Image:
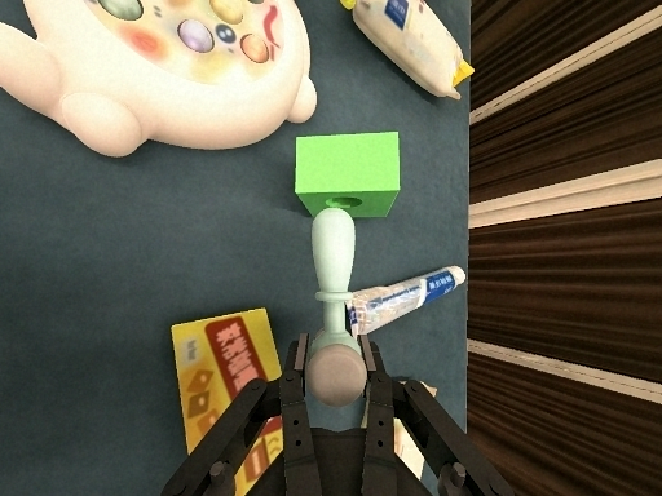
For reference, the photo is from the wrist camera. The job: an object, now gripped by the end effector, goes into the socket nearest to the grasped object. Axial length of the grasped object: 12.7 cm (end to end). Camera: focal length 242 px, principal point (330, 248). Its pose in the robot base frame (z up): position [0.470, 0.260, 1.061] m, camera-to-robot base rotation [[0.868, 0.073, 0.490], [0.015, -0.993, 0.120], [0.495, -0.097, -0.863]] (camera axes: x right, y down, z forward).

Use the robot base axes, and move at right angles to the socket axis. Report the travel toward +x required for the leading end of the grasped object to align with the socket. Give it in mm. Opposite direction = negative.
24.0
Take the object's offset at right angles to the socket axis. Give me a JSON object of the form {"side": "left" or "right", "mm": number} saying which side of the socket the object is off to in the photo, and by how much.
{"side": "left", "mm": 9.0}
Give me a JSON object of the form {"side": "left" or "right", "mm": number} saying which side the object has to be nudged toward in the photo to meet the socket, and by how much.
{"side": "right", "mm": 9.0}
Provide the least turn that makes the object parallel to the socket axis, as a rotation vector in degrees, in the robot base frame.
[2, 0, 0]
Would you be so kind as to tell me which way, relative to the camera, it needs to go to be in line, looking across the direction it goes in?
Away from the camera
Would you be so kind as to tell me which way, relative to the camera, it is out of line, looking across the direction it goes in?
Toward the camera
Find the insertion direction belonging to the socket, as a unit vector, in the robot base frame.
[-0.01, 1.00, 0.00]
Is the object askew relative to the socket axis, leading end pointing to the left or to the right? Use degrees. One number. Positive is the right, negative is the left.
-1
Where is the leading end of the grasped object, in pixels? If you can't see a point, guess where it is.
(333, 208)
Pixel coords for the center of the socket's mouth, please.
(344, 202)
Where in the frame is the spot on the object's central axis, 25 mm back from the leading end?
(333, 240)
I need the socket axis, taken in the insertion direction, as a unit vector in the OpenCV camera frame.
[0.01, -0.99, 0.12]
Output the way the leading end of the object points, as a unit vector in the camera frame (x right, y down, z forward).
[-0.01, -0.99, 0.14]
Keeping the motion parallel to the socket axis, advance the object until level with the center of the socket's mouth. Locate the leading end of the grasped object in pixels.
(333, 190)
